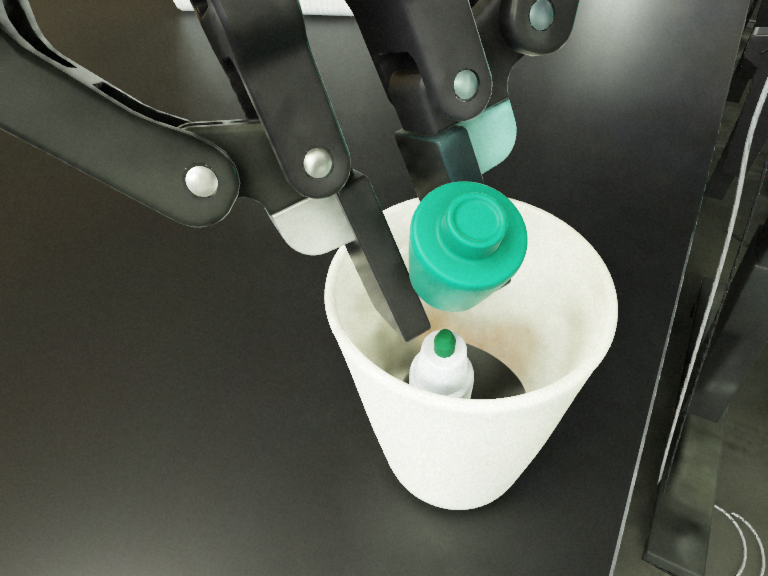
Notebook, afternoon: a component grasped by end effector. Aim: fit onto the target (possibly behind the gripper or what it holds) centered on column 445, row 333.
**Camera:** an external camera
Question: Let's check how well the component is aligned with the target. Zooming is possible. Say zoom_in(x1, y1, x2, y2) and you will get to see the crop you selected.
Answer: zoom_in(290, 120, 590, 420)
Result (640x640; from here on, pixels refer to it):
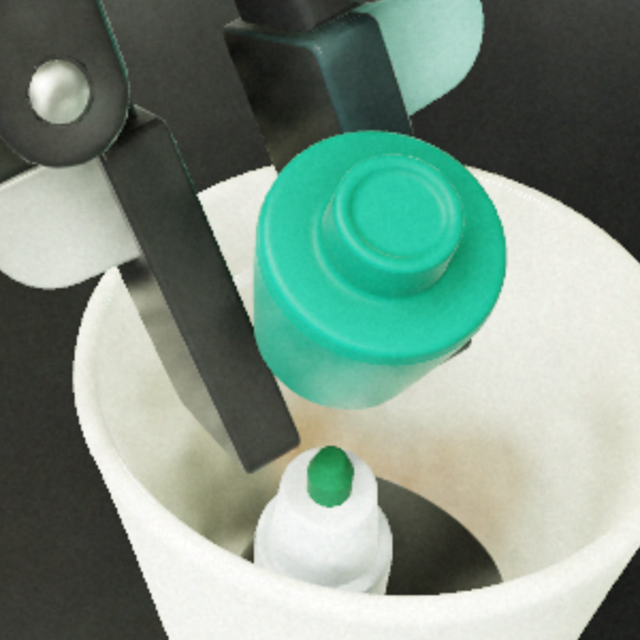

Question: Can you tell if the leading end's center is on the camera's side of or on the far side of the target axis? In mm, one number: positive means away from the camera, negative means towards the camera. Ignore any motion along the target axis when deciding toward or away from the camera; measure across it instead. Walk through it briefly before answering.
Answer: Leading end at (339, 329), target at (331, 455)
Gap along the axis ≈ 19.7 mm
Pushed straight on, it lands at (336, 453)
Its miss has a component of 2.7 px away from the camera
Scale that way ≈ 7.37 px/mm
Offset = 2.7 / 7.37 = 0.4 mm
So: 0.4

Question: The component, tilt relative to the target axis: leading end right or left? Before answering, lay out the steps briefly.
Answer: Leading end at (339, 329)
20 mm back along its center line: (381, 259)
If it were straight, that would be at (343, 162)
The difference has a component of 39.1 px right
At about 12.65 px/mm, that's 39.1 / 12.65 = 3.1 mm
Its top leans asin(3.1 / 20) = 9° that way, so its leading end points left
So: Left

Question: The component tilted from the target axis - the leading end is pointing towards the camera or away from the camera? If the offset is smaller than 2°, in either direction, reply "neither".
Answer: Away
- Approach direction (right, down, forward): [0.08, 0.67, 0.74]
